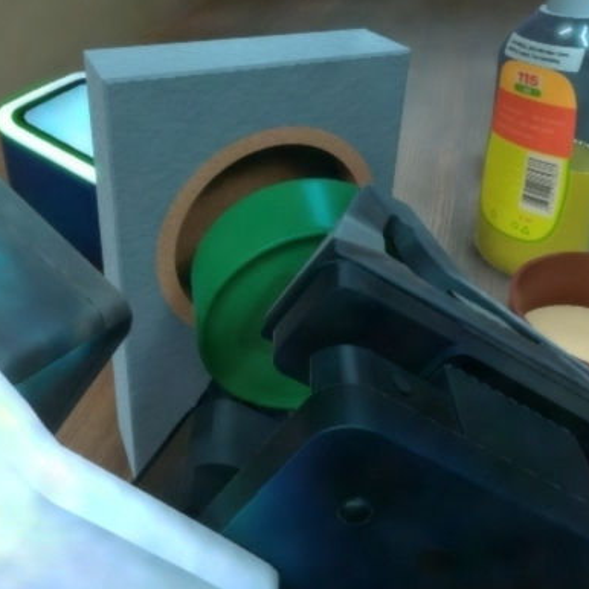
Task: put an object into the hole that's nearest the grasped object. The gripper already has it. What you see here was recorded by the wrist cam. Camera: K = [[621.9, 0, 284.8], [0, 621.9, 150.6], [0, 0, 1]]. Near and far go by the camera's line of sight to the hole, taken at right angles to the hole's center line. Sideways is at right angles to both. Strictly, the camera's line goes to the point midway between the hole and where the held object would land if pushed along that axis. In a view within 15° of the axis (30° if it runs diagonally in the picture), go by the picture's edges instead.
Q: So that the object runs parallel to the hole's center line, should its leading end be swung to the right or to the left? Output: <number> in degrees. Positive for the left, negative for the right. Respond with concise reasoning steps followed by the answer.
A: Leading end at (301, 271)
10 mm back along its center line: (308, 293)
If it were straight, that would be at (317, 290)
The difference has a component of 9.1 px to the left
At about 3.43 px/mm, that's 9.1 / 3.43 = 2.7 mm
Its back end leans asin(2.7 / 10) = 16° that way, so its leading end points to the right
Answer: 16

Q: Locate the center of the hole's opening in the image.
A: (274, 238)

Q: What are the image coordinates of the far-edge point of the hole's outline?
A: (320, 293)

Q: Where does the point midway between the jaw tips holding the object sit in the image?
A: (311, 291)

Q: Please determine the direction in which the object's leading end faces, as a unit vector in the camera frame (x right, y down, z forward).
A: [-0.17, -0.48, 0.86]

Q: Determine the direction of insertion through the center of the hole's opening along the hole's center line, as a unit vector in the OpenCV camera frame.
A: [-0.44, -0.39, 0.81]

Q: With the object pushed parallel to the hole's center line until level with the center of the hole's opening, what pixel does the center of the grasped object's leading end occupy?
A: (274, 239)

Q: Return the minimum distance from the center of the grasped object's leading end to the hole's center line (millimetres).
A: 0.2 mm
